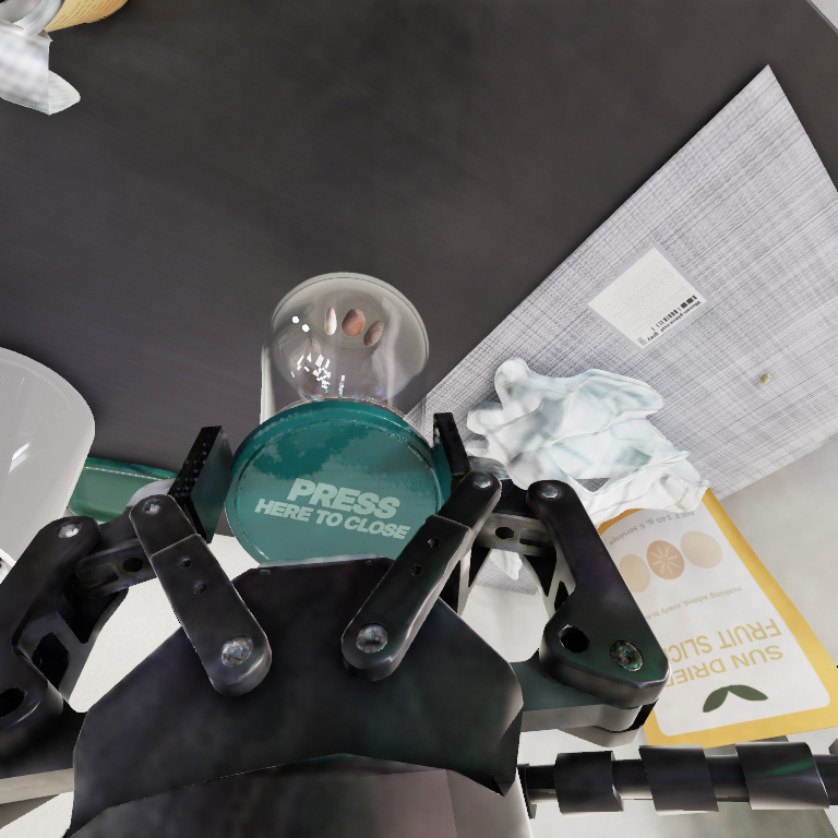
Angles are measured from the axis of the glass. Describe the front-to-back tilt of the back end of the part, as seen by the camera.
Leaning toward the camera
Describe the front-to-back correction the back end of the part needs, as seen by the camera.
Leaning away from the camera
